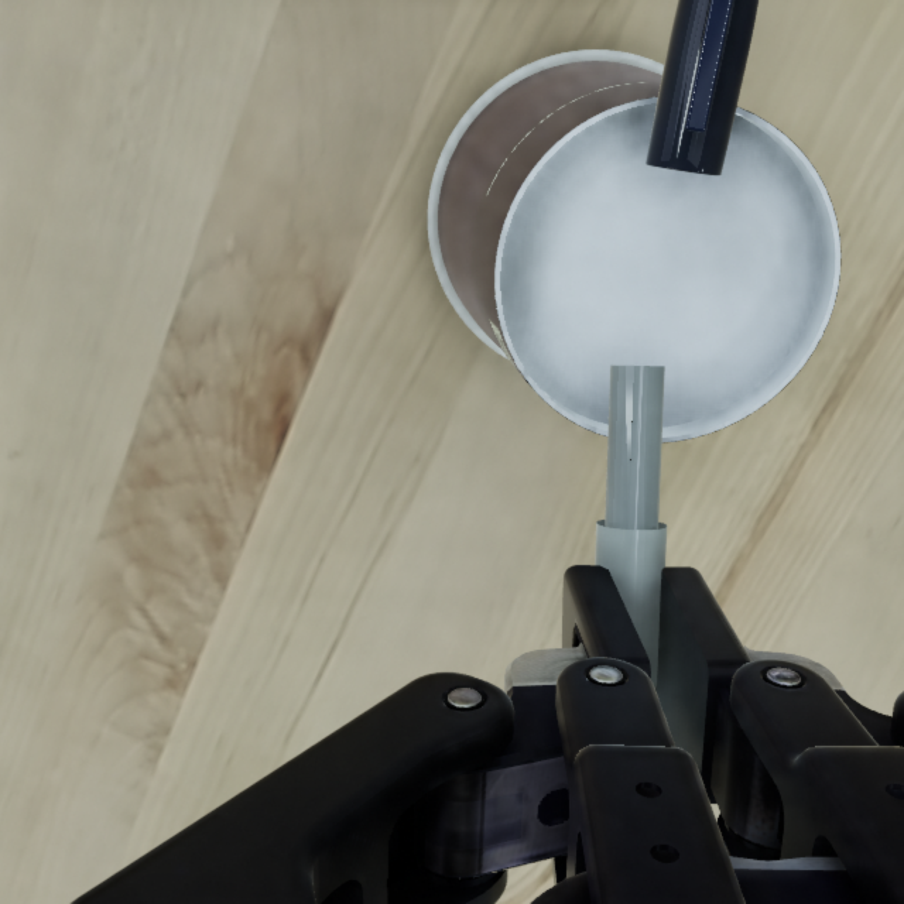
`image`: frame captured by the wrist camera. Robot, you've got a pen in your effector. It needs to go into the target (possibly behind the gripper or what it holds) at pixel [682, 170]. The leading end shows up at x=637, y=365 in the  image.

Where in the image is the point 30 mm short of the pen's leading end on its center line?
x=630, y=543
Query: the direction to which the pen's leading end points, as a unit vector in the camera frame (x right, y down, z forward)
[0.02, -1.00, -0.09]
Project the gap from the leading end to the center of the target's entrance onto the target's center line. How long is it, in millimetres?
32 mm
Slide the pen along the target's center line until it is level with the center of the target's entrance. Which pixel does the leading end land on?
x=678, y=170
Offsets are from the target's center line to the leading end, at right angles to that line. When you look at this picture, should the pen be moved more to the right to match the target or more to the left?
right
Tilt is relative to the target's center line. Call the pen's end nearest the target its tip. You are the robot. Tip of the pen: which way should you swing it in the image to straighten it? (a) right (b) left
a
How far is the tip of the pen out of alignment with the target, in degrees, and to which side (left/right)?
10 degrees, left
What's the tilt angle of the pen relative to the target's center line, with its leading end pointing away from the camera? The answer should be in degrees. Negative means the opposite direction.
+11
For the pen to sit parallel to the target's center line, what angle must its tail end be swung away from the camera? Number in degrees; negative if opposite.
+11
